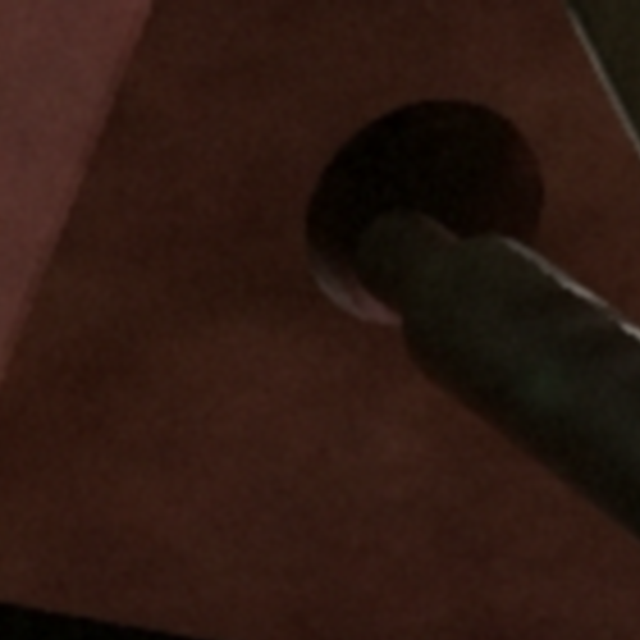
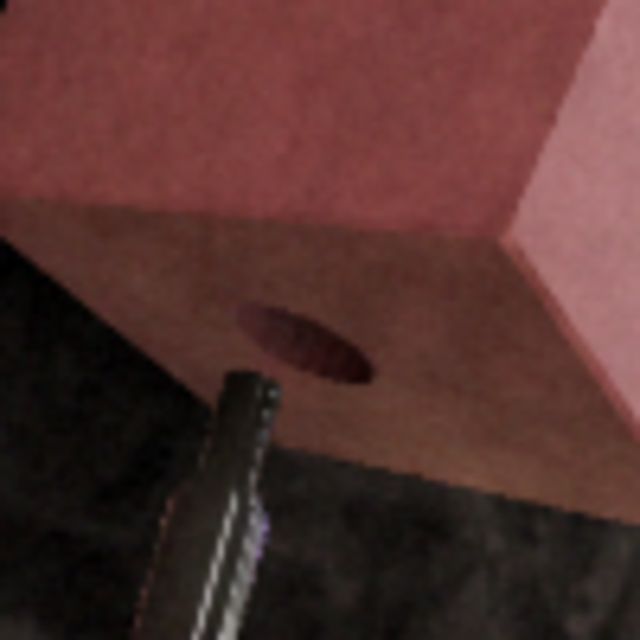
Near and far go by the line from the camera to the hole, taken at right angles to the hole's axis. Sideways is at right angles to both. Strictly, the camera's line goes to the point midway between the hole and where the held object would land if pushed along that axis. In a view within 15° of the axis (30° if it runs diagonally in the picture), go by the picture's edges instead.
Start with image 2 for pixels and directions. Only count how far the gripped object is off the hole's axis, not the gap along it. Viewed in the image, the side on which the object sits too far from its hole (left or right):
Left

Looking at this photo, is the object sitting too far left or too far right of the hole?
It's sitting too far left.

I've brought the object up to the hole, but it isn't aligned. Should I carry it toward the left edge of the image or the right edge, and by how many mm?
The right edge, 3 mm

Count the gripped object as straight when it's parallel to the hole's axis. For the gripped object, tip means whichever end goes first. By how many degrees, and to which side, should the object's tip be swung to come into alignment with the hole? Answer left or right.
7.0 degrees, right

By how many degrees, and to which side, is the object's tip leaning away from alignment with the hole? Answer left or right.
7.0 degrees, left

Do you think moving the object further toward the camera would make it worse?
Yes

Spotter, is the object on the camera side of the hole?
Yes

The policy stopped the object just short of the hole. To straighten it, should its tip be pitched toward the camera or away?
Its tip should be pitched toward the camera.
